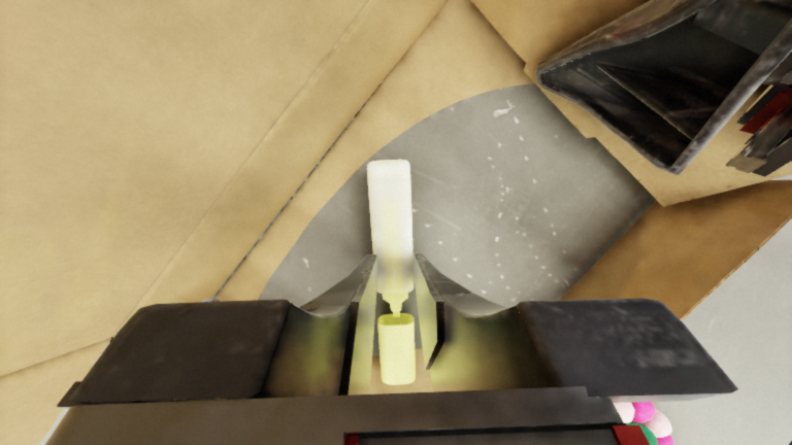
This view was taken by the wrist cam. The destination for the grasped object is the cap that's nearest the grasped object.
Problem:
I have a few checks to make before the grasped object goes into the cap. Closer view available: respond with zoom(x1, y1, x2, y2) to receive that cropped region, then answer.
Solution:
zoom(330, 250, 440, 360)
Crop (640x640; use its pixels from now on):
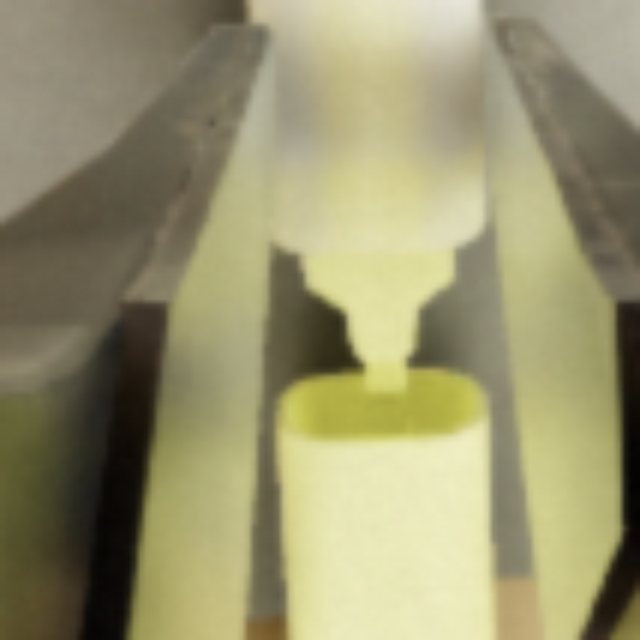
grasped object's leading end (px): (385,386)
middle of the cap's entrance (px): (382,404)
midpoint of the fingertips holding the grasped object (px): (367,8)
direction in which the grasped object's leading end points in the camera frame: [0.04, 0.94, 0.33]
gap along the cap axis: 2.0 mm
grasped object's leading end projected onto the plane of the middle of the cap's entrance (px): (386,403)
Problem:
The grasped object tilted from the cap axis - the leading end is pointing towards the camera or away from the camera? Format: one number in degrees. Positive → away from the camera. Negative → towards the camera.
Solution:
13
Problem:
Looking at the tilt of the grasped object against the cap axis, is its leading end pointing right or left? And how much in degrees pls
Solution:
0°
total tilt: 13°
